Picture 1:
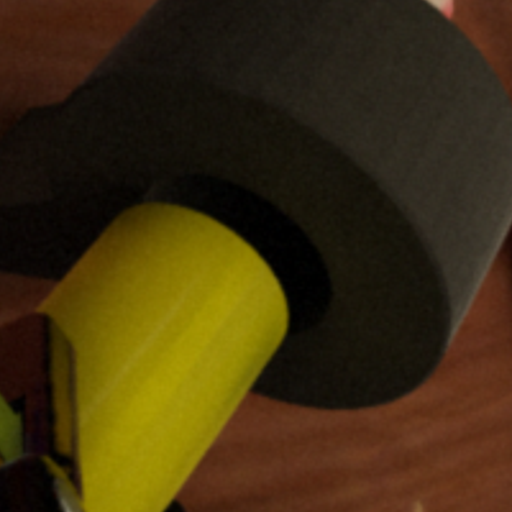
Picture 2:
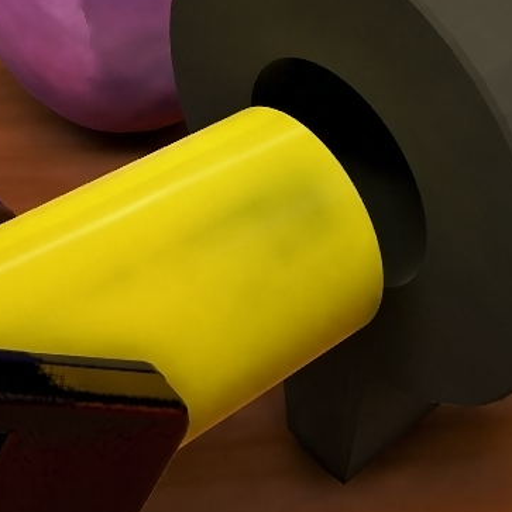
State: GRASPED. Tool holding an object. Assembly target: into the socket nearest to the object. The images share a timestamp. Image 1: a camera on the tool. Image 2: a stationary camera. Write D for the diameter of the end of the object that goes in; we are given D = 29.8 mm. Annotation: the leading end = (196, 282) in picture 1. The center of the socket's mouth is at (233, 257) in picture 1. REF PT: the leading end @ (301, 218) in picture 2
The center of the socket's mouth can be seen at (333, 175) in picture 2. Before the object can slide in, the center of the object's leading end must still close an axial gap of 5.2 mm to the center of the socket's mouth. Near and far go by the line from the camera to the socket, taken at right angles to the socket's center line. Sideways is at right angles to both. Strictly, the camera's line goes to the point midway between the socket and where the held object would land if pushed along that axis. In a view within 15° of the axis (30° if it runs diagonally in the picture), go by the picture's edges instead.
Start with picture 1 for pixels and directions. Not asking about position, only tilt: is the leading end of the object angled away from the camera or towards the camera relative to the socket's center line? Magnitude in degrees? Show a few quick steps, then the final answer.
Leading end at (196, 282)
20 mm back along its center line: (122, 379)
If it were straight, that would be at (120, 382)
The difference has a component of 3.6 px towards the camera
At about 3.32 px/mm, that's 3.6 / 3.32 = 1.1 mm
Its tail end leans asin(1.1 / 20) = 3° that way, so its leading end points away from the camera
Answer: 3° away
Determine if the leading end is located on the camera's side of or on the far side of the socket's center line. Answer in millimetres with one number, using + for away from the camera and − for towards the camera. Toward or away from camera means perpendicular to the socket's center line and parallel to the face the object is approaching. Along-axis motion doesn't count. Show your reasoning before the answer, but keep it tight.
Picture 1: leading end at (196, 282), socket at (233, 257)
Picture 2: leading end at (301, 218), socket at (333, 175)
Let g be the gap along the axis, d the offset away from picture 1's camera, and s the offset to the right in picture 1
s ≈ -2.3 mm
In picture 1 it looks 6.0 mm out along the axis: 0.83 g + 0.56 d = 6.0
In picture 2 it looks 2.4 mm across the axis (down is positive): 0.97 d + 0.26 s = 2.4
Solving: g = 5.1 mm, d = 3.1 mm
Answer: 3.1
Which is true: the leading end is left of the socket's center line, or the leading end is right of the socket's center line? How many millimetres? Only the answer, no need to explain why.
2.3 mm left
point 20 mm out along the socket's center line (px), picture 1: (161, 357)
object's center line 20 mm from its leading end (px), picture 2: (160, 297)
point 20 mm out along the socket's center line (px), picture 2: (200, 258)
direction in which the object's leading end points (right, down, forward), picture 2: [0.72, -0.39, 0.57]
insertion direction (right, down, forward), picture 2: [0.70, -0.44, 0.57]
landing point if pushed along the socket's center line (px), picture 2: (333, 198)
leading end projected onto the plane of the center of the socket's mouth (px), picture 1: (214, 258)
